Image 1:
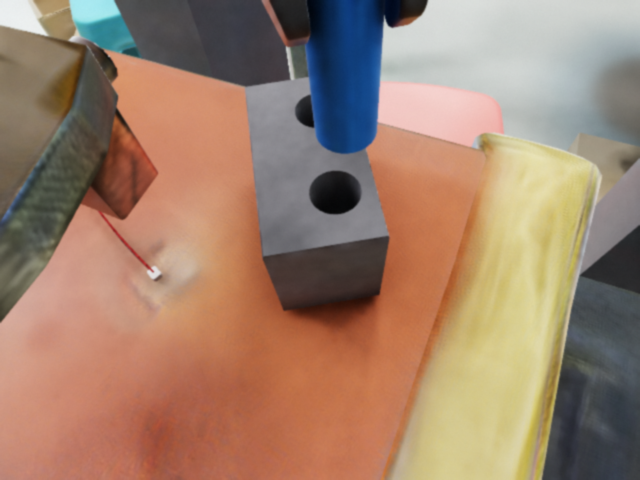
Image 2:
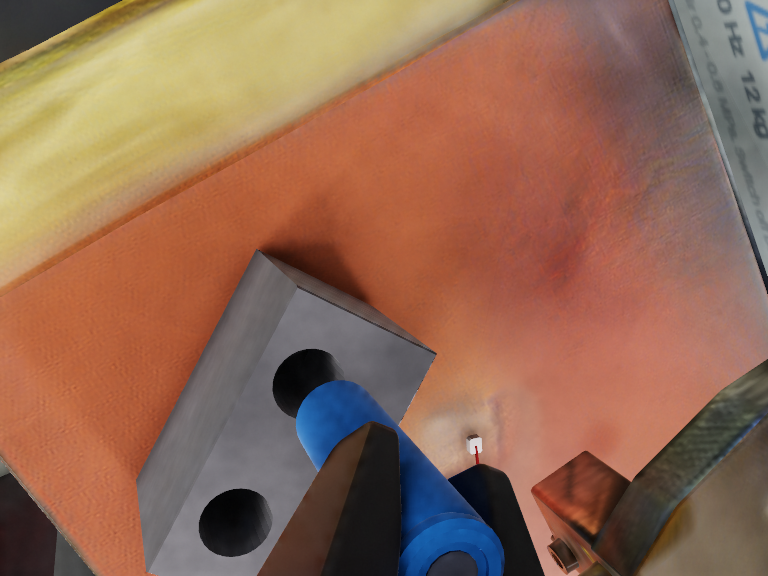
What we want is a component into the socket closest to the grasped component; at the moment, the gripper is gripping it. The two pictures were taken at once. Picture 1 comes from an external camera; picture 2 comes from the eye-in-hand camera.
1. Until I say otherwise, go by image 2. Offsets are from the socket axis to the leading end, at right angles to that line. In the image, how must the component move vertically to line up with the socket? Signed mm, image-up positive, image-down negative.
-3 mm

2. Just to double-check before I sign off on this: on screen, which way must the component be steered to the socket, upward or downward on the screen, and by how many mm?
Downward, 3 mm

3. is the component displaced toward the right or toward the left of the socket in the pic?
toward the left
